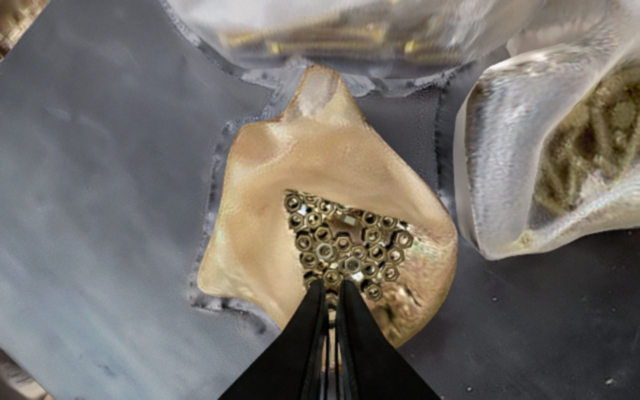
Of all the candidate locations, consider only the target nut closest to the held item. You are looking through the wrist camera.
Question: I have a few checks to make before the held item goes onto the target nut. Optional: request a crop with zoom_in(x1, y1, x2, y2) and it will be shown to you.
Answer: zoom_in(280, 240, 380, 340)
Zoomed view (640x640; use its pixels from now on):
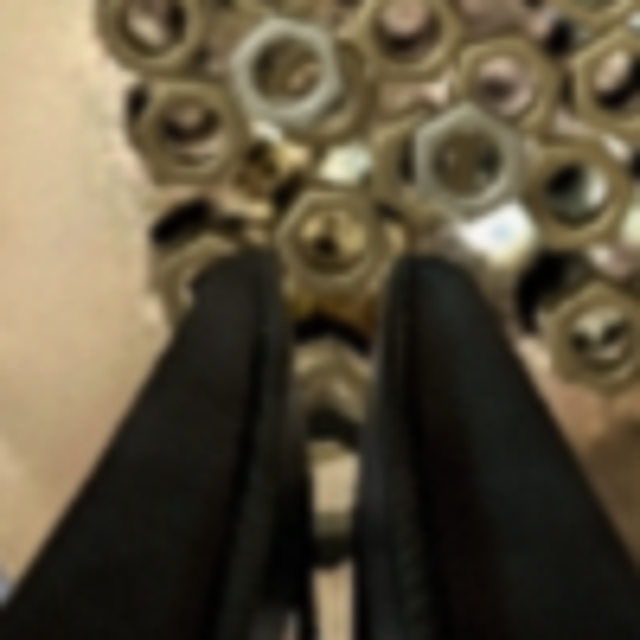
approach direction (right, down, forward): [0.05, -0.01, 1.00]
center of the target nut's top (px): (333, 245)
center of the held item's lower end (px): (326, 465)
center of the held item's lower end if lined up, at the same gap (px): (327, 424)
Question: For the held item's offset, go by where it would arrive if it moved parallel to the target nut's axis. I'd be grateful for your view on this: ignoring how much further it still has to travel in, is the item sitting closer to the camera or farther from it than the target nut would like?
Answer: farther
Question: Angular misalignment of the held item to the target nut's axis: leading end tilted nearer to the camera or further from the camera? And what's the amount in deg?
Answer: Hard to tell from this view: probably between 6 deg nearer and 24 deg further. A closer look or another angle would help.
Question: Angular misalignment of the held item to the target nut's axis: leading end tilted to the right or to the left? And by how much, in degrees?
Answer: Unclear from this view: probably between 16 deg left and 14 deg right. A closer look or another angle would help.
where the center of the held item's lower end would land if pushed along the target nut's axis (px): (332, 275)
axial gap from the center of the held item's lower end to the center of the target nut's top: 35 mm
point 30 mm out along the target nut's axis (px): (328, 393)
